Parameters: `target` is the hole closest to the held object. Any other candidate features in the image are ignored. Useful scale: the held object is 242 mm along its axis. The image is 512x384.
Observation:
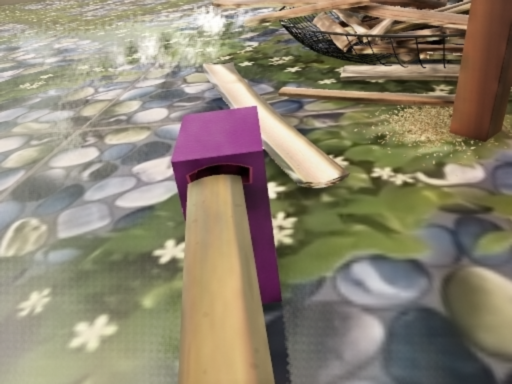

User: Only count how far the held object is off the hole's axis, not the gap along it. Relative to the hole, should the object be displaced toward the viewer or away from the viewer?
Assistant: Toward the viewer
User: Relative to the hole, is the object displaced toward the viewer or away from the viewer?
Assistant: Away from the viewer
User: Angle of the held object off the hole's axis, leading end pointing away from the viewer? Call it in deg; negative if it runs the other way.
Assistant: -0.3
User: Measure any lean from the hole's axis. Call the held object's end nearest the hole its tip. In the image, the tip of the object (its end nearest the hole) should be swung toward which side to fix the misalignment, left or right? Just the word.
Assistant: right
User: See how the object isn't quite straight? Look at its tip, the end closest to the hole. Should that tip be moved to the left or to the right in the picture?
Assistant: Right
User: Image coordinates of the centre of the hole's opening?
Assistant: (219,175)
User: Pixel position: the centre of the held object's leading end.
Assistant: (214,182)
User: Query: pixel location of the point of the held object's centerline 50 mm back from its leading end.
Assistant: (219,257)
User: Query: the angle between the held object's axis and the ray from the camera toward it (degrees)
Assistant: 28.4°
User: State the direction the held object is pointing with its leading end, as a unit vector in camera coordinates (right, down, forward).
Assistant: [-0.10, -0.49, 0.86]
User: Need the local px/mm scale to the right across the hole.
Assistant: 2.4
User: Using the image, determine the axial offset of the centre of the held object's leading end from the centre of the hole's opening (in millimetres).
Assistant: 2.0 mm
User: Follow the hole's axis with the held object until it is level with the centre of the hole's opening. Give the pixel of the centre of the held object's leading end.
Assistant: (215,180)
